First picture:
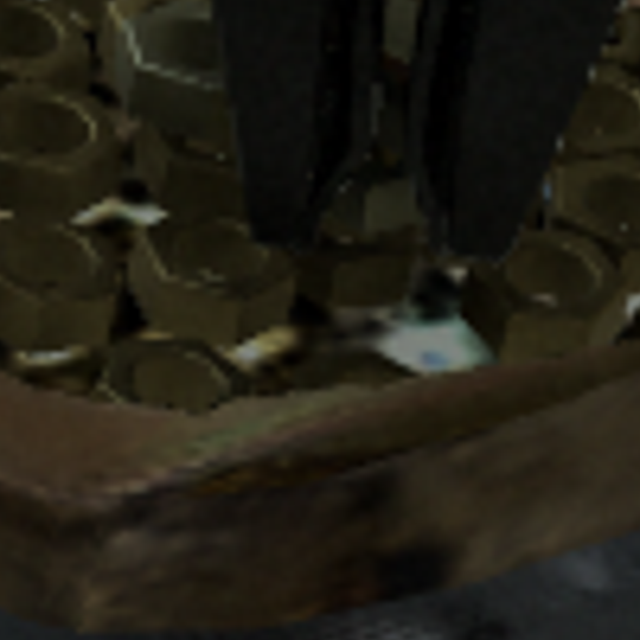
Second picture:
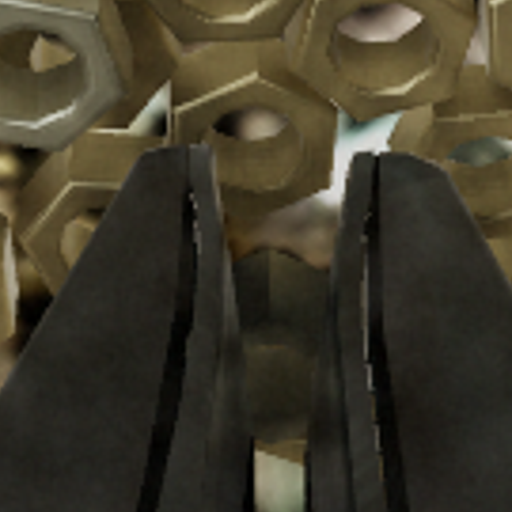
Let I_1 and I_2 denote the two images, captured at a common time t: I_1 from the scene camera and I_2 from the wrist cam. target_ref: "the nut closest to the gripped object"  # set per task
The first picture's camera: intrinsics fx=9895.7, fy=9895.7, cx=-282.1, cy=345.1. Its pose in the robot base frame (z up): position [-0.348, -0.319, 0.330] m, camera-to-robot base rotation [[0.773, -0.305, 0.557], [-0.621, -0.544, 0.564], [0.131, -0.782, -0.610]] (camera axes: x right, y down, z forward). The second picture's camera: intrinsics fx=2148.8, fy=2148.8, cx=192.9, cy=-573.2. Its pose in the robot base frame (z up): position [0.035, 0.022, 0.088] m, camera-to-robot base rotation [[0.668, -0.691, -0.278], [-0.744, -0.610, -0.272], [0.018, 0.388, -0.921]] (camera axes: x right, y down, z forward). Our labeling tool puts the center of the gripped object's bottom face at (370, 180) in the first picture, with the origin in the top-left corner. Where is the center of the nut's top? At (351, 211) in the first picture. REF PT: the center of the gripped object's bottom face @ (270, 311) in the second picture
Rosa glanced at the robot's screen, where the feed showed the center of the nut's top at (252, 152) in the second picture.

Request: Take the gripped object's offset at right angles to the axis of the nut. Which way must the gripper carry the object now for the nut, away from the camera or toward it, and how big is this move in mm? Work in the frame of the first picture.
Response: Away from the camera, 4 mm.

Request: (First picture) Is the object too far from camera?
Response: No

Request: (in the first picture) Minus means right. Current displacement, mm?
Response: -1 mm

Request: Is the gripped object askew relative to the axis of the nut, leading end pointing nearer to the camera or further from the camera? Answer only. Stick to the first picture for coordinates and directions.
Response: further
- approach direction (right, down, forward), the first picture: [-0.13, 0.78, 0.61]
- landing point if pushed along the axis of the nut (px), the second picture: (264, 223)
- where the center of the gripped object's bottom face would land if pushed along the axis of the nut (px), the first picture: (353, 260)
